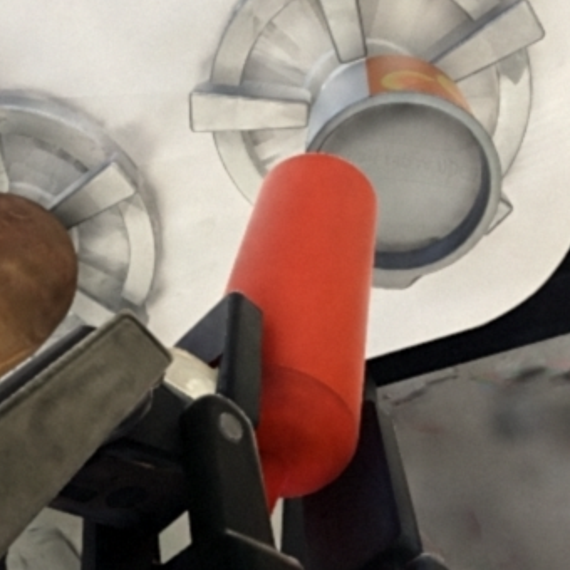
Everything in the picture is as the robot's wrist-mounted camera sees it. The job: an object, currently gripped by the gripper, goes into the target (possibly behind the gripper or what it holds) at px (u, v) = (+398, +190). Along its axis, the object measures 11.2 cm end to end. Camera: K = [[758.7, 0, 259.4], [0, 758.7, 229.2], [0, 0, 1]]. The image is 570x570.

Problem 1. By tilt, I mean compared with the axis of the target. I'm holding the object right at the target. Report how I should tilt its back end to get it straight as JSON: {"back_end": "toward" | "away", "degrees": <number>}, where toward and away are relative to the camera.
{"back_end": "toward", "degrees": 8}
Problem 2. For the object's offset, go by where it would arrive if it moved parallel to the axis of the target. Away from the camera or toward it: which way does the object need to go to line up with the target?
away
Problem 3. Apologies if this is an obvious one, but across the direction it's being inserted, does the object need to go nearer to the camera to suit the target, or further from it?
further
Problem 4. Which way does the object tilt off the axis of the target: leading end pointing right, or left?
right
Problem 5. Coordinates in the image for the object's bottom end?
(317, 202)
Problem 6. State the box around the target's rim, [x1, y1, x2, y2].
[309, 103, 490, 268]
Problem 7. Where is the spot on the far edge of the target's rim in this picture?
(404, 268)
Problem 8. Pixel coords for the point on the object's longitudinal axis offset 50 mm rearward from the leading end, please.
(293, 317)
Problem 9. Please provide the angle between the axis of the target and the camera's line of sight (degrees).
24°
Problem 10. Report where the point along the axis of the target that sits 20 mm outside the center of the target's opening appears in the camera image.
(403, 216)
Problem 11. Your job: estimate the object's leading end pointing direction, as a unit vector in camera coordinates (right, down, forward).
[0.18, -0.56, 0.81]
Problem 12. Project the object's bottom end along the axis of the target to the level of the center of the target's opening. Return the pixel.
(318, 163)
